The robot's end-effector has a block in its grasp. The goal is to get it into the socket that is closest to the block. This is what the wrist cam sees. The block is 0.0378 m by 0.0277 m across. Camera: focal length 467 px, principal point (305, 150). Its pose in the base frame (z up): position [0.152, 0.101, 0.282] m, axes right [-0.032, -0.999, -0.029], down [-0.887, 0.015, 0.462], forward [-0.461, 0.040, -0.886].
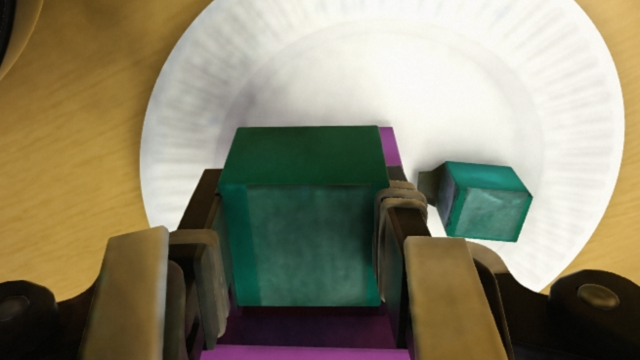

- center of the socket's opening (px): (308, 274)
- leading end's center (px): (309, 270)
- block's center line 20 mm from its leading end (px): (306, 214)
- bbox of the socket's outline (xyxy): [225, 238, 386, 318]
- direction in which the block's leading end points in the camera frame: [0.03, 0.85, 0.52]
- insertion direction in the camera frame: [0.03, 0.89, 0.46]
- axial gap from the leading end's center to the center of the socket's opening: 4 mm
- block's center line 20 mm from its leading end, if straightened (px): (306, 211)
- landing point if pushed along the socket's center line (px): (309, 280)
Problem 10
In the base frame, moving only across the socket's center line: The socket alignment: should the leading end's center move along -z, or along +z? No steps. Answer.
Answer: -z
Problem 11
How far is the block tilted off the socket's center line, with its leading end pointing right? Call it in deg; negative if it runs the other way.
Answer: 0
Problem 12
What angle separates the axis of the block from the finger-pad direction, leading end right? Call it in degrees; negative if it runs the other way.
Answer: 0
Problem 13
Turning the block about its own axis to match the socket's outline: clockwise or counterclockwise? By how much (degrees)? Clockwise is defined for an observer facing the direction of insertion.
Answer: 1° clockwise
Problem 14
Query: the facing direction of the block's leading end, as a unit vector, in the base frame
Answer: [-1.00, 0.00, -0.07]
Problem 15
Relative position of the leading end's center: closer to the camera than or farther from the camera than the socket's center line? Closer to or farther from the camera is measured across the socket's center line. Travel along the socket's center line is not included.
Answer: closer
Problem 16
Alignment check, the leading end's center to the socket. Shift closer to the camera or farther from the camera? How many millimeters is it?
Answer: 2 mm farther
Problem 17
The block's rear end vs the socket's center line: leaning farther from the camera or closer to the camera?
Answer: closer
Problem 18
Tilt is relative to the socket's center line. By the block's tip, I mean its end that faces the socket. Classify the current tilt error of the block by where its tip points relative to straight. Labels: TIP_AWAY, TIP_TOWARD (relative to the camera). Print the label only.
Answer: TIP_AWAY
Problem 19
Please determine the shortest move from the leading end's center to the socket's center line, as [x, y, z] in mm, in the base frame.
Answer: [0.0, 0.3, -2.3]
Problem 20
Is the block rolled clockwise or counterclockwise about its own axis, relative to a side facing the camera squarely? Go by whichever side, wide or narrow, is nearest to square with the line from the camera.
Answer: clockwise
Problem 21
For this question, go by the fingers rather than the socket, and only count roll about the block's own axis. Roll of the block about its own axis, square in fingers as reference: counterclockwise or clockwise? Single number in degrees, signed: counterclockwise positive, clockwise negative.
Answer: -2
